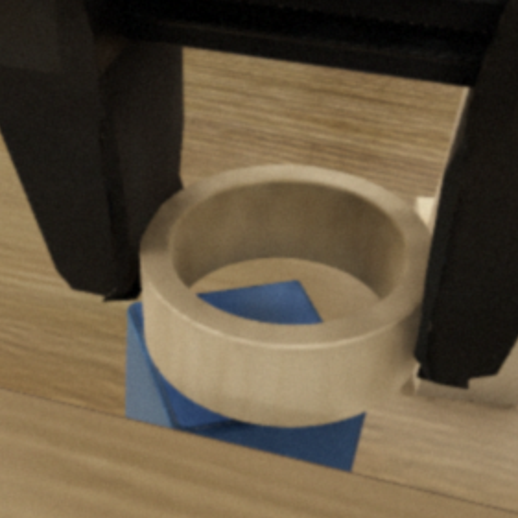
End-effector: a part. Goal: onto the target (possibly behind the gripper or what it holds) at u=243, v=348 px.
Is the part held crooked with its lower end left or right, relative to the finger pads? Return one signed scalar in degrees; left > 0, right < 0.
0
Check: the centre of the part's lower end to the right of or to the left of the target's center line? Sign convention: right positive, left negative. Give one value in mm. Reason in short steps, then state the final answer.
Lower end at (281, 327), target at (243, 348)
Gap along the axis ≈ 3.3 mm
Pushed straight on, it lands at (279, 343)
Its miss has a component of 35.1 px right
Scale that way ≈ 6.71 px/mm
Offset = 35.1 / 6.71 = 5.2 mm
Answer: 5.2
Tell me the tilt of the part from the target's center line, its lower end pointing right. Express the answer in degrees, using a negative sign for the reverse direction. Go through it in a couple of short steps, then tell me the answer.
Lower end at (281, 327)
10 mm back along its center line: (285, 274)
If it were straight, that would be at (290, 273)
The difference has a component of 4.6 px left
At about 7.12 px/mm, that's 4.6 / 7.12 = 0.6 mm
Its back end leans asin(0.6 / 10) = 3° that way, so its lower end points right
Answer: 3
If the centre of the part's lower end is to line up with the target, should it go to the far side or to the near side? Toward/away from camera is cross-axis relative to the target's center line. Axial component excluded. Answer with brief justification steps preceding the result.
Lower end at (281, 327), target at (243, 348)
Gap along the axis ≈ 3.3 mm
Pushed straight on, it lands at (279, 343)
Its miss has a component of 9.8 px to the far side
Scale that way ≈ 4.39 px/mm
Offset = 9.8 / 4.39 = 2.2 mm
Answer: Near side
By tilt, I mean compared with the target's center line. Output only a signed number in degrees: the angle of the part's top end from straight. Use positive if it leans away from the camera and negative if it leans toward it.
-2
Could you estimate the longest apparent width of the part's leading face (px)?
277 px
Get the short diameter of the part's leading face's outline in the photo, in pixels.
185 px
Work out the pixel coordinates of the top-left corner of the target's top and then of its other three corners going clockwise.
(123, 300), (300, 275), (375, 402), (174, 436)
